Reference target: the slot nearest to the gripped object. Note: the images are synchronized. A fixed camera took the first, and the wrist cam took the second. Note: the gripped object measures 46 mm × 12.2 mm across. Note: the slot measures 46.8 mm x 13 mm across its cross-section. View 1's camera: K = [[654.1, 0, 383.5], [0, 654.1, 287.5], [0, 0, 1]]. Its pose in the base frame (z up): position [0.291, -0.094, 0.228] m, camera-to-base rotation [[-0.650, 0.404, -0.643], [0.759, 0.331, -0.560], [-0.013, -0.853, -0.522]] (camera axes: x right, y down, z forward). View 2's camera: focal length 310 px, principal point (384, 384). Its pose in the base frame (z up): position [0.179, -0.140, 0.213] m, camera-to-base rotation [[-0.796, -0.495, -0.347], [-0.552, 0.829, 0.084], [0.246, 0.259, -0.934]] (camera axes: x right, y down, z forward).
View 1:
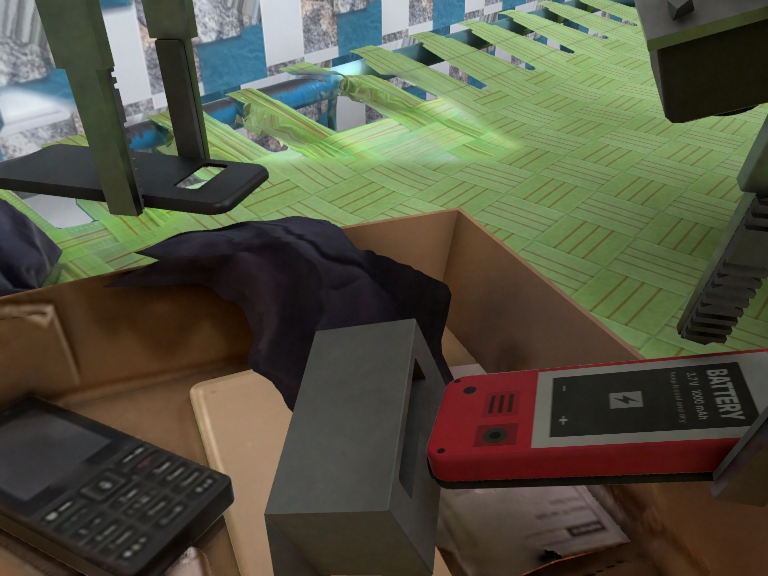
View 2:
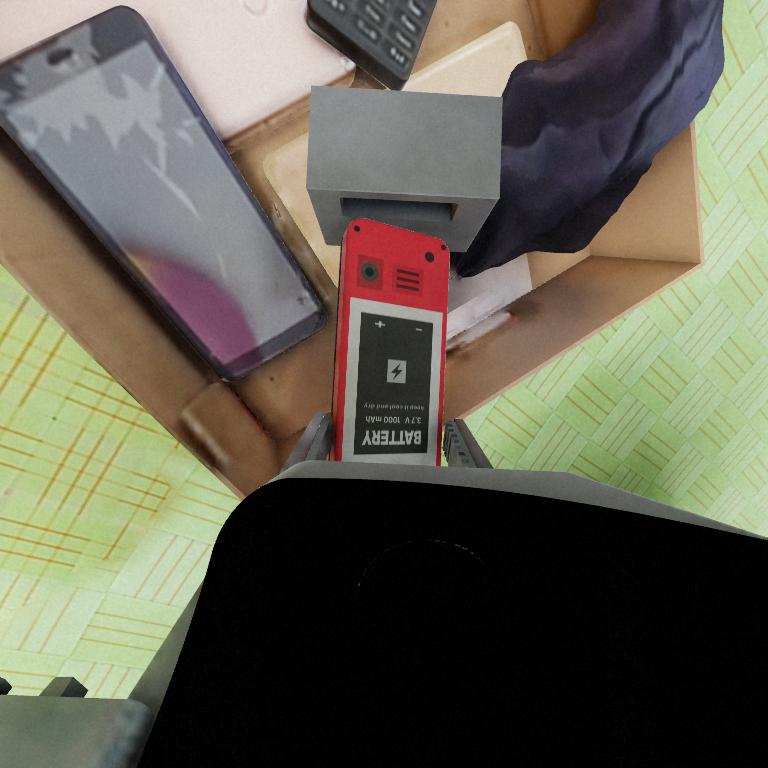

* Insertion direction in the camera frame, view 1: [-0.93, 0.14, 0.33]
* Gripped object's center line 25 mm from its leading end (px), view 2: (394, 292)
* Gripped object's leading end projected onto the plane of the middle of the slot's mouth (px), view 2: (398, 216)
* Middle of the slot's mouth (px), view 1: (413, 424)
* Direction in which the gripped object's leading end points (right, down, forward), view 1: [-0.93, 0.14, 0.34]

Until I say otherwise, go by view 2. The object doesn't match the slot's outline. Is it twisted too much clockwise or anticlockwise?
clockwise

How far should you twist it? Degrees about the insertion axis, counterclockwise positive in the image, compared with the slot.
+21

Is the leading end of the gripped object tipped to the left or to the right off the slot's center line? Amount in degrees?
1° right
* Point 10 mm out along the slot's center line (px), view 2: (397, 234)

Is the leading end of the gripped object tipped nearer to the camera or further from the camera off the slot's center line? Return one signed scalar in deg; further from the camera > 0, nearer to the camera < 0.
0

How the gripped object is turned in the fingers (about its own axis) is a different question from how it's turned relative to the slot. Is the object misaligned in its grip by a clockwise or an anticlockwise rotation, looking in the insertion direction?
Clockwise

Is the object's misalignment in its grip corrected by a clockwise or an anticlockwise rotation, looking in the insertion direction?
Anticlockwise
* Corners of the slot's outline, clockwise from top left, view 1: (415, 356), (426, 379), (411, 500), (398, 479)
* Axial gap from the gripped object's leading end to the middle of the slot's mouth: 0.8 cm
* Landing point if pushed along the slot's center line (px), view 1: (417, 430)
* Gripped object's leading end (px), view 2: (397, 234)
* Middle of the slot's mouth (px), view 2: (398, 210)
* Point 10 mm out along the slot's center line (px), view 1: (442, 422)
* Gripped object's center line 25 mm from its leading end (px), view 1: (516, 424)
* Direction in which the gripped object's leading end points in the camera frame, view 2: [0.05, -1.00, 0.04]
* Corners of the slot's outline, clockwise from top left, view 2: (339, 197), (459, 203), (451, 222), (342, 216)

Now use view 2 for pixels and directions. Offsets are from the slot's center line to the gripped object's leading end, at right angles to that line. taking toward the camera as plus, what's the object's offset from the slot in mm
-4 mm
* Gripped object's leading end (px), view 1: (440, 429)

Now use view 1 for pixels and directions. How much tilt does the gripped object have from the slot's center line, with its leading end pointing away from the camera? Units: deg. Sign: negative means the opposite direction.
1
